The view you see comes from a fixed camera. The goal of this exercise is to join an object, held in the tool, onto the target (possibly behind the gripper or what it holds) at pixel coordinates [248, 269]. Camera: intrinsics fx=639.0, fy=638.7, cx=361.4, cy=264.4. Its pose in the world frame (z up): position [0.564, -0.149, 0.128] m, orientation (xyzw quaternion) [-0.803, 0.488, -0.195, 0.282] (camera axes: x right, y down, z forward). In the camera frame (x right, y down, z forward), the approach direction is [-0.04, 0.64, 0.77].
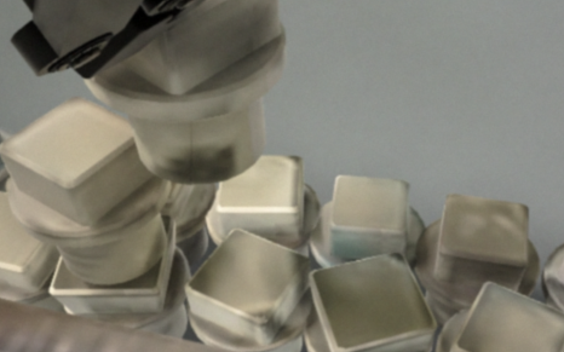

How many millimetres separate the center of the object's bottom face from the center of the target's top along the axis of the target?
31.9 mm
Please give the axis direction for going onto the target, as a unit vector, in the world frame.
[0.00, 0.00, -1.00]
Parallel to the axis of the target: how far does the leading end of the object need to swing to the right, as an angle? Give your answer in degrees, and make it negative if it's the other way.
0
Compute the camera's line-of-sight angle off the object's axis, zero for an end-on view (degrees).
50°
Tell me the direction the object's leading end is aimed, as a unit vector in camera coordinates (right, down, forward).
[-0.05, 0.62, 0.78]
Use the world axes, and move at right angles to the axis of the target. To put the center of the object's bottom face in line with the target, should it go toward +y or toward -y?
-y
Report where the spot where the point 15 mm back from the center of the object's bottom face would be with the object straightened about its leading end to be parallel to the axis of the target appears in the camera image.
[187, 60]
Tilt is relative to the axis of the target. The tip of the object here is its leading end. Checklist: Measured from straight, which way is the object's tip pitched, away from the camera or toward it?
The tip is pitched 2° away from the camera.
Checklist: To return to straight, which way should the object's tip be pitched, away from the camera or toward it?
The tip should be pitched 2° toward the camera.
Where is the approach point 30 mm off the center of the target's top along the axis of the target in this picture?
[229, 150]
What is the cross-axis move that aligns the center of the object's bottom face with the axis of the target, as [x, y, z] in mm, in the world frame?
[2.9, -2.6, 0.0]
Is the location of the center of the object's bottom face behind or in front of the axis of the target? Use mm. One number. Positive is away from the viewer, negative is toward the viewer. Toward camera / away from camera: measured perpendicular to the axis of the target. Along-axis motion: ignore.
-0.4
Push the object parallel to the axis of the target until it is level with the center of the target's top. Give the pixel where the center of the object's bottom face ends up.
[228, 274]
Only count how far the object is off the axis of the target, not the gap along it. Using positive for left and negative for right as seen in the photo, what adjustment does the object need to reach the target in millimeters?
-3.9 mm
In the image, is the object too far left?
Yes
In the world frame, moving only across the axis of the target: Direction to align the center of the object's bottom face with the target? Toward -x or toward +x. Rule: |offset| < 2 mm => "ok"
+x
